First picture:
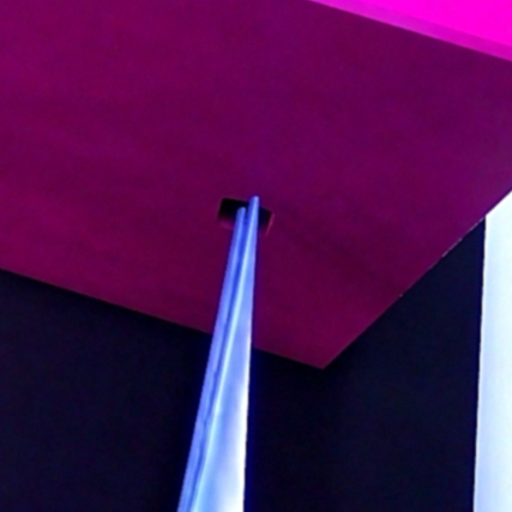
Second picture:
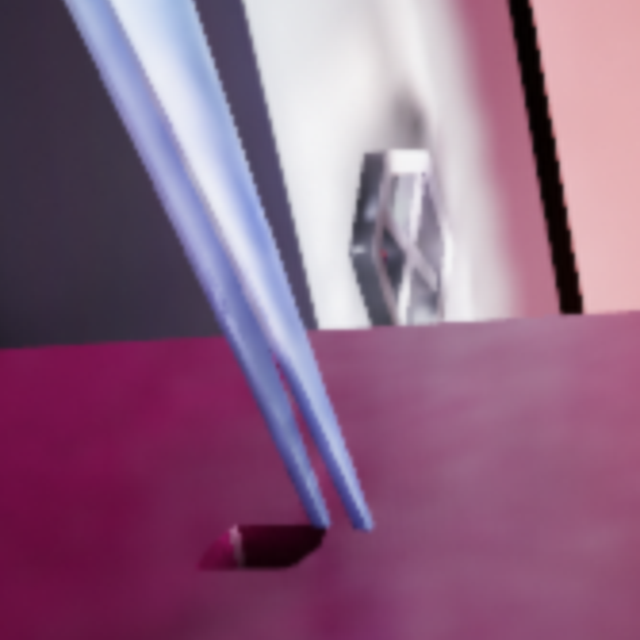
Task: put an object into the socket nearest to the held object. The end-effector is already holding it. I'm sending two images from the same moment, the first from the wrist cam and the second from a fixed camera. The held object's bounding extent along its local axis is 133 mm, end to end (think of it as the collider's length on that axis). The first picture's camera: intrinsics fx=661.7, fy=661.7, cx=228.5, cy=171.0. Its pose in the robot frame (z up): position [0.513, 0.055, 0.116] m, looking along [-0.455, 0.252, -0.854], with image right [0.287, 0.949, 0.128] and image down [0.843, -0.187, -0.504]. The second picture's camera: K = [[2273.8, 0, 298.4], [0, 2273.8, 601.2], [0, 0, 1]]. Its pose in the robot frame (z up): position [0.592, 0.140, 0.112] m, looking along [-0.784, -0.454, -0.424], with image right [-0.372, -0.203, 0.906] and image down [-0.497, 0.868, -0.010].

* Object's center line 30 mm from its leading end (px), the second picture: (162, 72)
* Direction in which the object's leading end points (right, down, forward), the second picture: [0.33, 0.80, 0.50]
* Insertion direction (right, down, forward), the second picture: [0.21, 0.88, 0.42]
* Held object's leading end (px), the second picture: (343, 525)
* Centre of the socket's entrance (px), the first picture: (244, 218)
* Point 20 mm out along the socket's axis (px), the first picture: (193, 395)
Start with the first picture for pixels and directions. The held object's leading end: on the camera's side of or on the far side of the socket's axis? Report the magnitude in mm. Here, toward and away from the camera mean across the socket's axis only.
Camera's side, 5.5 mm
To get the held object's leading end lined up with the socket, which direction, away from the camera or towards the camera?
Away
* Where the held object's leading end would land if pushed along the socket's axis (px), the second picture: (347, 543)
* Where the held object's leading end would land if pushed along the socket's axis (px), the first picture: (251, 194)
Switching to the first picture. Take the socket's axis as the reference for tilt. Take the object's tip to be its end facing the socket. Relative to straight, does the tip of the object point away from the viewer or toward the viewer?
toward
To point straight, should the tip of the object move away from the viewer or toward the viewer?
away
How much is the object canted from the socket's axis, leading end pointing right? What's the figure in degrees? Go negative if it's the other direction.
-8
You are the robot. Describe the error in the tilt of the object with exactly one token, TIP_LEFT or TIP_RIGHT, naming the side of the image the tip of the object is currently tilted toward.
TIP_LEFT
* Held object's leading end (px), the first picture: (248, 204)
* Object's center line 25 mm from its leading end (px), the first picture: (216, 465)
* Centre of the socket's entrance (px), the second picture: (264, 546)
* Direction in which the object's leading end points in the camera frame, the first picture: [0.13, -0.89, 0.45]
